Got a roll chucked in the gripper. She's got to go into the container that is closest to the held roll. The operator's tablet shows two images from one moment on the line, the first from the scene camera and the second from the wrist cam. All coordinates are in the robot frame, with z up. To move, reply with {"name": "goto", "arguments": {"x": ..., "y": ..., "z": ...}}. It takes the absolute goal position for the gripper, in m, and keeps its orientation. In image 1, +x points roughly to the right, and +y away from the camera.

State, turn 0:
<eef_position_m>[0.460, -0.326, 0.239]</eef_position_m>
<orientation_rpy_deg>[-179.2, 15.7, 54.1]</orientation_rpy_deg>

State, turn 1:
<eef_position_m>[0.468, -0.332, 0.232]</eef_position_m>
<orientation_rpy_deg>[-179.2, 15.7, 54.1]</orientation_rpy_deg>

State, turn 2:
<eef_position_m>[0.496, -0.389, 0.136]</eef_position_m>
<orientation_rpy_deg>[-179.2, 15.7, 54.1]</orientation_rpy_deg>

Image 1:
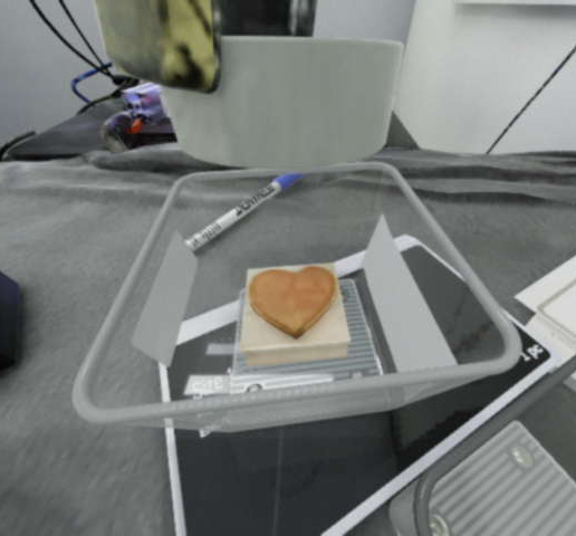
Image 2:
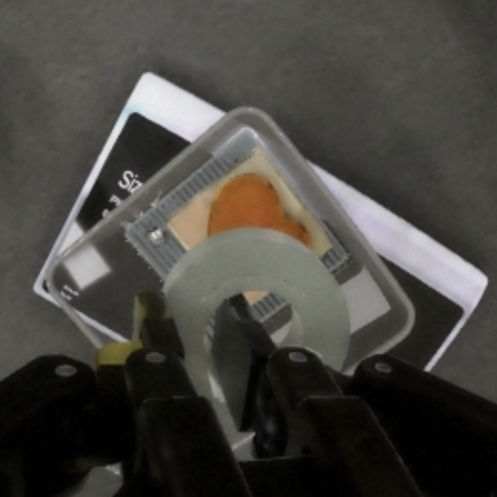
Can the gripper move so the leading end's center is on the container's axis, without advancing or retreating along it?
{"name": "goto", "arguments": {"x": 0.498, "y": -0.398, "z": 0.136}}
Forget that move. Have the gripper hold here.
{"name": "goto", "arguments": {"x": 0.496, "y": -0.389, "z": 0.136}}
